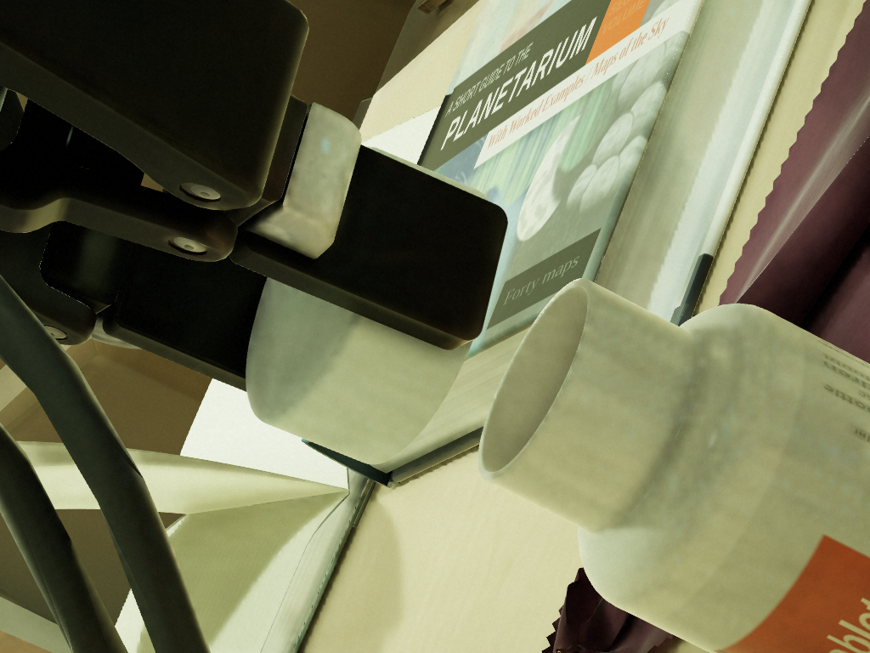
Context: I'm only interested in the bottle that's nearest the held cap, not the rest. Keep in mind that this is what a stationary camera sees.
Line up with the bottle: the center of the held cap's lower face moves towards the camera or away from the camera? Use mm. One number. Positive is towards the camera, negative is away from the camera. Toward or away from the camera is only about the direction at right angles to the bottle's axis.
+2

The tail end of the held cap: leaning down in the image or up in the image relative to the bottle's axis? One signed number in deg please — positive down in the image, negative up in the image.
+4

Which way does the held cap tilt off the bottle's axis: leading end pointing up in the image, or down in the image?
up

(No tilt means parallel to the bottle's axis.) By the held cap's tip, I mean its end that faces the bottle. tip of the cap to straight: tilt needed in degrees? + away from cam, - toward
-8°

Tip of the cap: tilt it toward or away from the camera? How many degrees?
Toward, 8°

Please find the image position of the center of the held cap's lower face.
(420, 326)

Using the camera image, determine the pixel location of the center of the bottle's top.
(533, 378)

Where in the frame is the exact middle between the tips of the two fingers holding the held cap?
(416, 324)

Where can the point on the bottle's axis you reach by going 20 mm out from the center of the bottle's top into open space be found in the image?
(418, 319)

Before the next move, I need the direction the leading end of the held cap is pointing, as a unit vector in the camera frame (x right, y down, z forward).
[0.86, 0.35, 0.36]

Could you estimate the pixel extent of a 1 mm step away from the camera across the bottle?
1.8

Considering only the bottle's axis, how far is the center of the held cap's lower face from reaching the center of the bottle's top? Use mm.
19 mm

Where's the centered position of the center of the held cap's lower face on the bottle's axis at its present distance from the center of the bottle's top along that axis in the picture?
(425, 323)

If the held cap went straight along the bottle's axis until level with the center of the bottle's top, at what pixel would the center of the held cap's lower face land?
(528, 380)

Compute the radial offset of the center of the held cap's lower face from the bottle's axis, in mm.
2 mm
